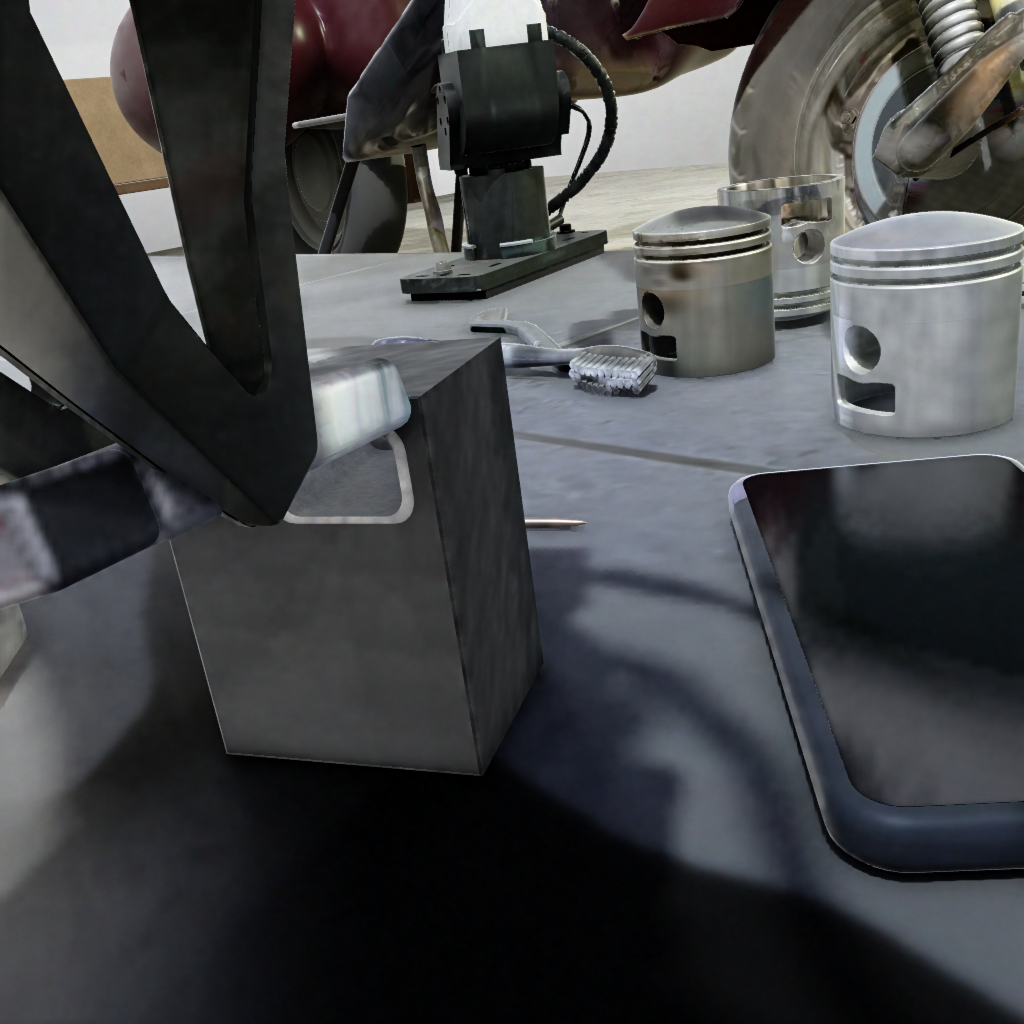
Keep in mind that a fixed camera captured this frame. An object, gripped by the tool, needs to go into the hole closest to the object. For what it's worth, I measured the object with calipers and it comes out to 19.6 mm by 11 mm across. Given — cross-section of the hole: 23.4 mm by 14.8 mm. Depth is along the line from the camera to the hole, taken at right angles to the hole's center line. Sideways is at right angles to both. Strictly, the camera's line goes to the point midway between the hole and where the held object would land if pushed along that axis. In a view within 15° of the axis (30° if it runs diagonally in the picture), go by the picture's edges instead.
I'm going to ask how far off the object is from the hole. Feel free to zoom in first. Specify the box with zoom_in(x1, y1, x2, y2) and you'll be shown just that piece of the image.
zoom_in(60, 120, 630, 690)
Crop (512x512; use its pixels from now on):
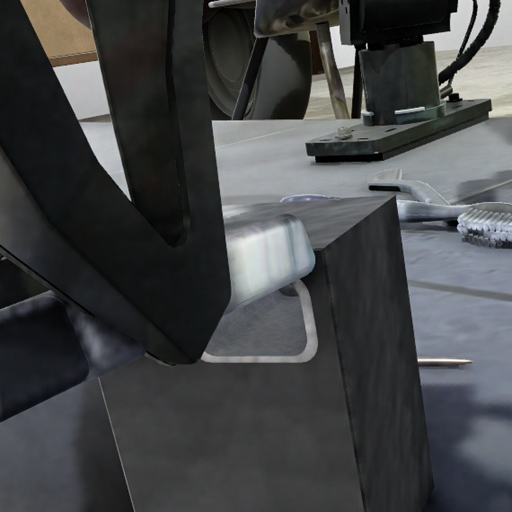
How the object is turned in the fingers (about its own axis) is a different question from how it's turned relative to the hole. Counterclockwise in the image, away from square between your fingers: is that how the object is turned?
Yes
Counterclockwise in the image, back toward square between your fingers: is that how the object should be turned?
No
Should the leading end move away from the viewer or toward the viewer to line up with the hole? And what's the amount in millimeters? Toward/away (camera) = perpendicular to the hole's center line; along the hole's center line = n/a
Away, 13.9 mm
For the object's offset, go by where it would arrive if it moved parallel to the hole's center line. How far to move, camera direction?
13.9 mm away from the camera.
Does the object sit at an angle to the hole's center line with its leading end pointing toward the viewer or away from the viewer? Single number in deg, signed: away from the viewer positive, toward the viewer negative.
+3
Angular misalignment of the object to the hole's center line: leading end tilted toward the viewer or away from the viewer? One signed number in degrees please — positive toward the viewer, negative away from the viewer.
-3
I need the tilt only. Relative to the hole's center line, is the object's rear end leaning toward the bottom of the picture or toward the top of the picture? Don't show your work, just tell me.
Up
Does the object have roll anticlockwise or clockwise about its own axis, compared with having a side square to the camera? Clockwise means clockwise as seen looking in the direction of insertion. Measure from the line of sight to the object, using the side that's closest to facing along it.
Clockwise
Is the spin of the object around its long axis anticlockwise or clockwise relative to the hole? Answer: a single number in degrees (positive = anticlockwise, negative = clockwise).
+15
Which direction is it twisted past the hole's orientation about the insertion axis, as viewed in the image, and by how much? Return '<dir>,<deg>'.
counterclockwise,15
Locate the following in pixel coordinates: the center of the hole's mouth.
(246, 319)
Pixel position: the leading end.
(266, 254)
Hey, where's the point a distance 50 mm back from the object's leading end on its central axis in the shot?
(87, 327)
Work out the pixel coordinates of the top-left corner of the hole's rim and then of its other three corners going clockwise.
(183, 283), (297, 279), (310, 356), (200, 356)
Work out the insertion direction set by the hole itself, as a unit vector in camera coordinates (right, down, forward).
[0.30, -0.38, 0.88]
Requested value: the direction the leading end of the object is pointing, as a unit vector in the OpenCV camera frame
[0.31, -0.28, 0.91]
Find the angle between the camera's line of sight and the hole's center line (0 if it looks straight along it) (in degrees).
35°
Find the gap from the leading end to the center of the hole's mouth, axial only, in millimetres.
3.6 mm
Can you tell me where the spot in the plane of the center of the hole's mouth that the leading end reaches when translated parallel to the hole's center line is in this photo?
(275, 248)
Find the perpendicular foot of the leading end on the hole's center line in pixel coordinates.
(237, 326)
